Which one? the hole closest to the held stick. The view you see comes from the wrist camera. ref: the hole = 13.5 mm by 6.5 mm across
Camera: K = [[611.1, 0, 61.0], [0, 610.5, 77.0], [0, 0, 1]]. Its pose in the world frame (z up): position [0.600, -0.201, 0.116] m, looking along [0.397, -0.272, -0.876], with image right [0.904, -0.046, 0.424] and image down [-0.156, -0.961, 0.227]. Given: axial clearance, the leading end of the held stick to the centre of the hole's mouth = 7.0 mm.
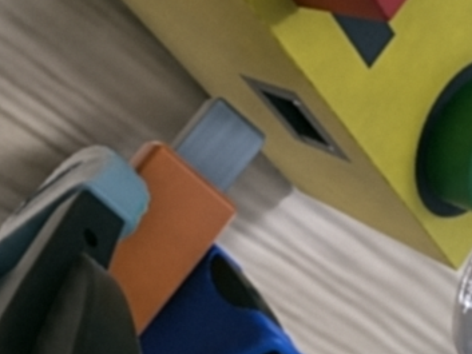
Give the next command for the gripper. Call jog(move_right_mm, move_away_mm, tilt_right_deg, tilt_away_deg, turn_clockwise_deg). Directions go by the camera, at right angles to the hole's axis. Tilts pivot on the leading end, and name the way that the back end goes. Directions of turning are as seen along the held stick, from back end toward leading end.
jog(8.4, 4.7, 2, -1, 27)

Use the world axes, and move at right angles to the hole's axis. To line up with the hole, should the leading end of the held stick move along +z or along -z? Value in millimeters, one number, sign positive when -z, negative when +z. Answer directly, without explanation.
-2.6

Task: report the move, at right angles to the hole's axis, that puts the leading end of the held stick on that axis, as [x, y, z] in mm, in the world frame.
[6.3, -6.7, 2.6]

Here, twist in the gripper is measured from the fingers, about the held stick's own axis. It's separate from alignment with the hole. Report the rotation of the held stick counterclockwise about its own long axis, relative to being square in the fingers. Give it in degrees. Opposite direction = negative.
14.2

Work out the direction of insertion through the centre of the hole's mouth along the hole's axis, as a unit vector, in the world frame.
[0.73, 0.68, 0.00]
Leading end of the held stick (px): (240, 115)
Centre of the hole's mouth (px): (295, 118)
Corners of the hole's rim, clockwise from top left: (262, 91), (292, 101), (327, 144), (297, 132)
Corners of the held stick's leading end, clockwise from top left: (211, 94), (220, 94), (270, 137), (259, 135)
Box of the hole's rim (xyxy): [262, 91, 327, 144]
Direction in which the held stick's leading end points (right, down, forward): [0.65, -0.76, 0.09]
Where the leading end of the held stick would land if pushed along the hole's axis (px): (262, 87)
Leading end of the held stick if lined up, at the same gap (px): (273, 146)
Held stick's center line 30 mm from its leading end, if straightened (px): (144, 240)
